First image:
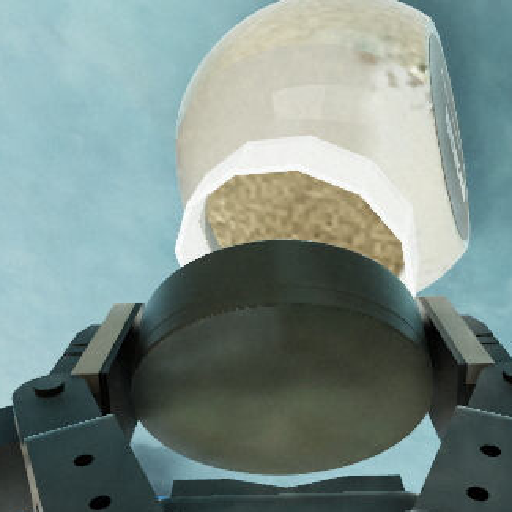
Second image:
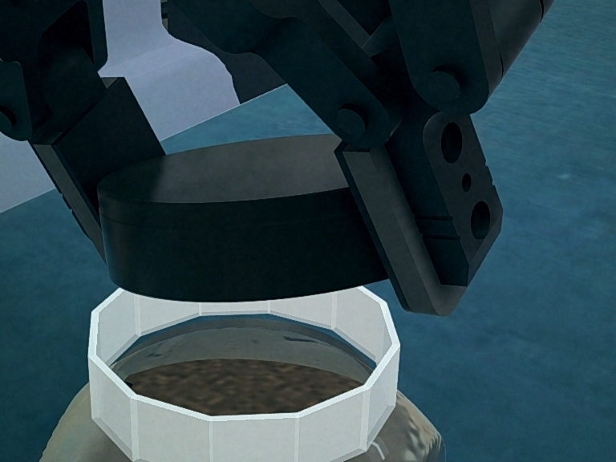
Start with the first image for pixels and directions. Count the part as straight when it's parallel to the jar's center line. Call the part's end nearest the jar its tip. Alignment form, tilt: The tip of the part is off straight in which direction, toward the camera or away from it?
The tip is off straight by 4° toward the camera.
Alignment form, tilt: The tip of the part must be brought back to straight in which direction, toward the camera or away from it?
The tip must be brought back 4° away from the camera.
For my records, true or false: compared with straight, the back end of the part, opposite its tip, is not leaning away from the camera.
False
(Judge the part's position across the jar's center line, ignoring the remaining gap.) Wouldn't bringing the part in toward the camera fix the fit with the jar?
Yes
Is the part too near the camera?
No
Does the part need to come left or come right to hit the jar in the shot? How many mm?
Left, 3 mm
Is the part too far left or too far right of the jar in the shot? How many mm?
Right, 3 mm
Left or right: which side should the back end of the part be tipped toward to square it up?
Left
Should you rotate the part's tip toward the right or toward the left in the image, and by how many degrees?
Toward the right, 16°
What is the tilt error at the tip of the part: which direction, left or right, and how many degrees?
Left, 16°
